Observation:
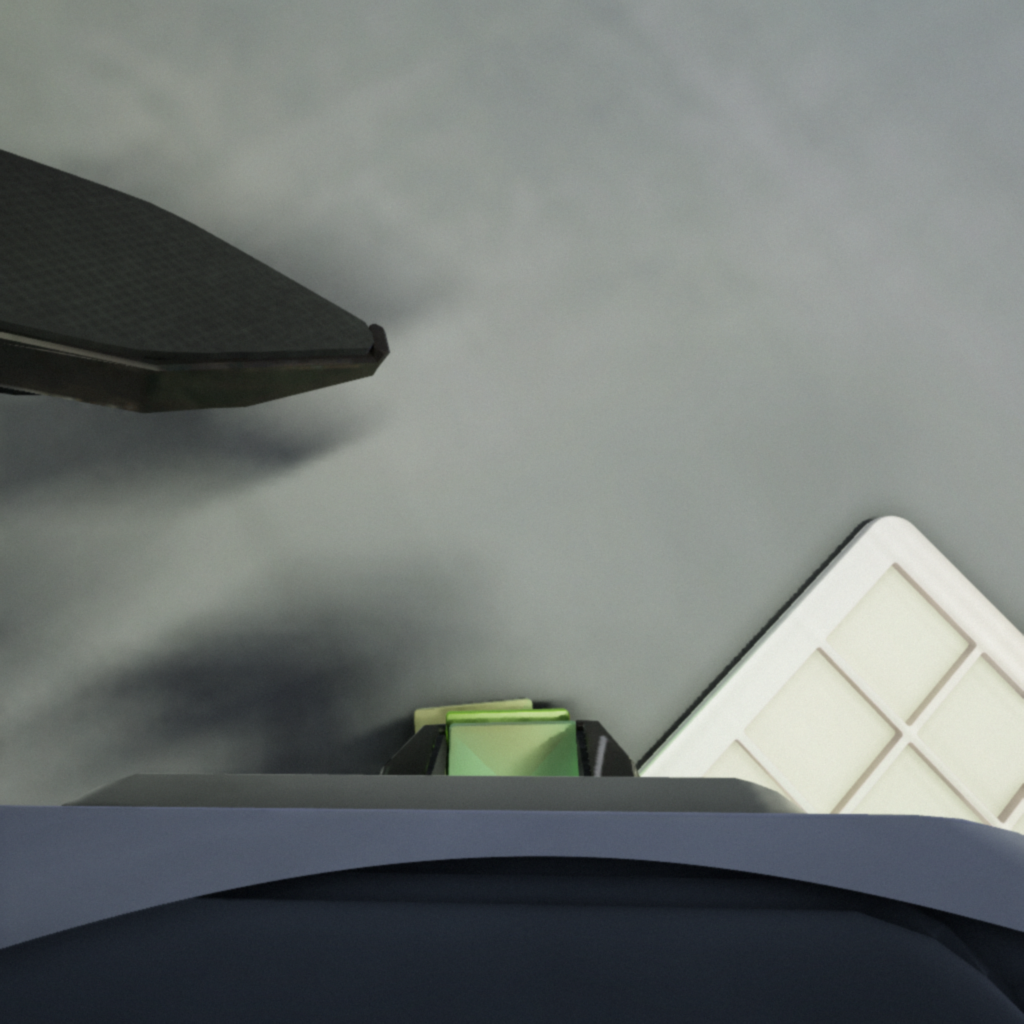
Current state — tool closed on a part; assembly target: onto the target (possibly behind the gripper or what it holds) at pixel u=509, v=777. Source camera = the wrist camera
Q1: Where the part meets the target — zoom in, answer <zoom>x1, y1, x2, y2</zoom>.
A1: <zoom>360, 690, 600, 930</zoom>
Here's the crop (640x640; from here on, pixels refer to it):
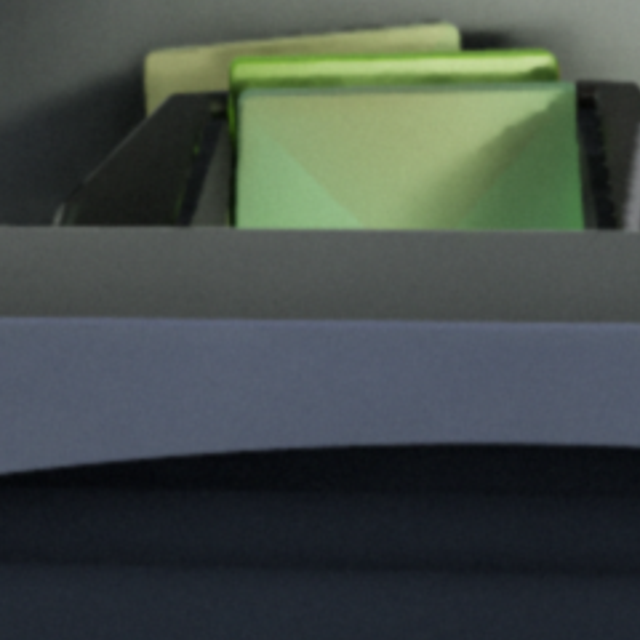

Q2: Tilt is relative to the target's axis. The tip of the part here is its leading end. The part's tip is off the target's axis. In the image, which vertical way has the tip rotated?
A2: Up

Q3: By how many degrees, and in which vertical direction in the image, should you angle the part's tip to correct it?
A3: 6° down

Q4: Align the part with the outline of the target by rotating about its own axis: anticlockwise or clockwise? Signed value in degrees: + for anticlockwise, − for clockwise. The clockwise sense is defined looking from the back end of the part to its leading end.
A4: +1

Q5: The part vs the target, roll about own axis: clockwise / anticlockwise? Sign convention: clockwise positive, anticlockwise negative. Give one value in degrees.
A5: +1

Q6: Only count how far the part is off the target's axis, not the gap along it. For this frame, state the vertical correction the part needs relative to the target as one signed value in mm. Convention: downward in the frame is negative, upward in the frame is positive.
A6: +1.5 mm

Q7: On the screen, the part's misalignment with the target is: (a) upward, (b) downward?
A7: (b) downward

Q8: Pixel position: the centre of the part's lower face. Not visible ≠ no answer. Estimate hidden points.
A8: [407, 260]

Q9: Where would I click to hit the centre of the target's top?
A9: [397, 232]

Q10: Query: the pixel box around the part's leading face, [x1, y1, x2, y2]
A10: [231, 79, 575, 449]

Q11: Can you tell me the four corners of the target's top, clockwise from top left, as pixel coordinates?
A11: [228, 59], [559, 51], [570, 408], [225, 424]

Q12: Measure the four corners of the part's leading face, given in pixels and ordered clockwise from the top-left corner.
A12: [238, 87], [575, 79], [575, 431], [231, 449]

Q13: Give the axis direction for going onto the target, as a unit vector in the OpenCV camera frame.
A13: [-0.10, 0.19, 0.98]

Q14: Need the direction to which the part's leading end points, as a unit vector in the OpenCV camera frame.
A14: [-0.14, 0.09, 0.99]

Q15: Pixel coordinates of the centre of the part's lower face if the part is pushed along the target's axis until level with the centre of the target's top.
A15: [404, 251]
